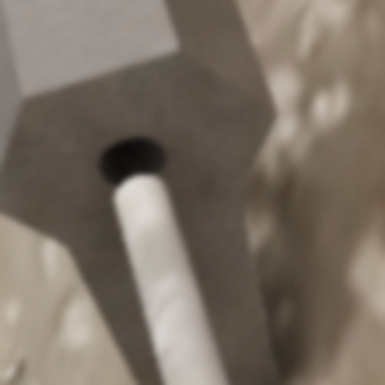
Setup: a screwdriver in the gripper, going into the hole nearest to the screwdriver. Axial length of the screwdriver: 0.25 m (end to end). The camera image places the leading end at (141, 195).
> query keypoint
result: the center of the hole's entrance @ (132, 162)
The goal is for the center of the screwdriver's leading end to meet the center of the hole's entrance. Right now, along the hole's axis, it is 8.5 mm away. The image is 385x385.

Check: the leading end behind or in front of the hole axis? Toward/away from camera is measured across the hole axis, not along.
in front
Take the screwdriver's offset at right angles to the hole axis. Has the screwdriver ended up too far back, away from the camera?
No
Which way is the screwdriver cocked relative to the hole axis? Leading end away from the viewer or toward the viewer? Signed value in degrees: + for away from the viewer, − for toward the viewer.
6
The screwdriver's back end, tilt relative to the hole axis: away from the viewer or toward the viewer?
toward
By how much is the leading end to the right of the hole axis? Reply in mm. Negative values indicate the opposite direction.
-0.1
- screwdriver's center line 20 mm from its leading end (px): (168, 289)
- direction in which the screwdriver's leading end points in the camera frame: [-0.18, -0.57, 0.80]
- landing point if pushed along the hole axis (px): (129, 155)
